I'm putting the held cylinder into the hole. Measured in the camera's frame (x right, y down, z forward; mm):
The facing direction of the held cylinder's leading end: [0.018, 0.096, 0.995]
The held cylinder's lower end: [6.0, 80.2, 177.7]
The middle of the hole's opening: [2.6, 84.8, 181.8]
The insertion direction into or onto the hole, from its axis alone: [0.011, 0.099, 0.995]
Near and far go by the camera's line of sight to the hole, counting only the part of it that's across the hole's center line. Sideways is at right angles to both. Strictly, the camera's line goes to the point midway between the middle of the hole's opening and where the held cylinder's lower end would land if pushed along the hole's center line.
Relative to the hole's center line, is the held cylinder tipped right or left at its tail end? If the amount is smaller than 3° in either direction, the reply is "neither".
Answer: neither
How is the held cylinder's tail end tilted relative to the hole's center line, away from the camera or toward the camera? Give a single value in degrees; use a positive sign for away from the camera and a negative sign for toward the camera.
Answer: 0
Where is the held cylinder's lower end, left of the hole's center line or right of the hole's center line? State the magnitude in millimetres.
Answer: 3.6 mm right
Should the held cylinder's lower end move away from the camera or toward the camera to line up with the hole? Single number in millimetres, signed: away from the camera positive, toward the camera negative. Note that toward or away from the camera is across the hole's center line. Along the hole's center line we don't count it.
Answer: 4.0
